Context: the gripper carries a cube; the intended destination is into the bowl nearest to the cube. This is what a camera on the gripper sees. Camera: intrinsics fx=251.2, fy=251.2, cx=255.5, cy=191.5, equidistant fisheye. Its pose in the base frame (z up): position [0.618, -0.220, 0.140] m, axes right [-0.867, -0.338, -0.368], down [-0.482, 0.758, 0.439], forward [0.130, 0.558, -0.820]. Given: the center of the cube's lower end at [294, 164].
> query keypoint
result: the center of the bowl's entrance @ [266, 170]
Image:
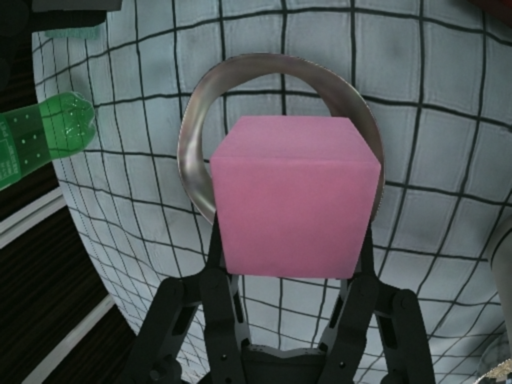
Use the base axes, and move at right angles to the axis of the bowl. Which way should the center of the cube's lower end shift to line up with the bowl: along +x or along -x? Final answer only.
+x
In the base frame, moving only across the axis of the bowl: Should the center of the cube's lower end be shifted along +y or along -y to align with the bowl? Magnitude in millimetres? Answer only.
+y, 19.5 mm
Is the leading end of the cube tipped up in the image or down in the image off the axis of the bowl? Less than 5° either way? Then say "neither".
neither
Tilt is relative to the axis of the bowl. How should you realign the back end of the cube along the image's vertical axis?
Tilt it up
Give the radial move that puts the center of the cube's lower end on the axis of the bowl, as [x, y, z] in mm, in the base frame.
[14.0, 19.5, 0.0]
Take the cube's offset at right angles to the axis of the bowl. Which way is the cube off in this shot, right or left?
It's off to the right.
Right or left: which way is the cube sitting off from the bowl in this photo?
right
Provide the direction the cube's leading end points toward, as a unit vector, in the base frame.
[0.24, 0.03, -0.97]
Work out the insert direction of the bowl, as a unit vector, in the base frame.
[0.00, 0.00, -1.00]
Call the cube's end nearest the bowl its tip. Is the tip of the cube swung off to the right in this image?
No.
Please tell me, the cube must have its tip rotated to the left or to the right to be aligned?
To the right.
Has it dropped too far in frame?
No
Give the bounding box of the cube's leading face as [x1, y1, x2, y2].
[240, 115, 349, 207]
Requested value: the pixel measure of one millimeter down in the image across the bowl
1.5
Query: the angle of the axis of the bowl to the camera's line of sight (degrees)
30°
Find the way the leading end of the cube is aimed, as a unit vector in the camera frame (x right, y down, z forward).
[0.14, -0.52, 0.84]
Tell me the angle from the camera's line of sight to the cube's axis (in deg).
25°
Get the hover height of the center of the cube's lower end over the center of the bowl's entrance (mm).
16.4 mm
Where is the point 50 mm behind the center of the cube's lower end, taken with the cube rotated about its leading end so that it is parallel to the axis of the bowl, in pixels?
[258, 217]
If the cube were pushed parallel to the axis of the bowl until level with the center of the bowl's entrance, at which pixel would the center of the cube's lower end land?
[301, 154]
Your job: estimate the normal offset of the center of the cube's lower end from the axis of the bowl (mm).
24.0 mm
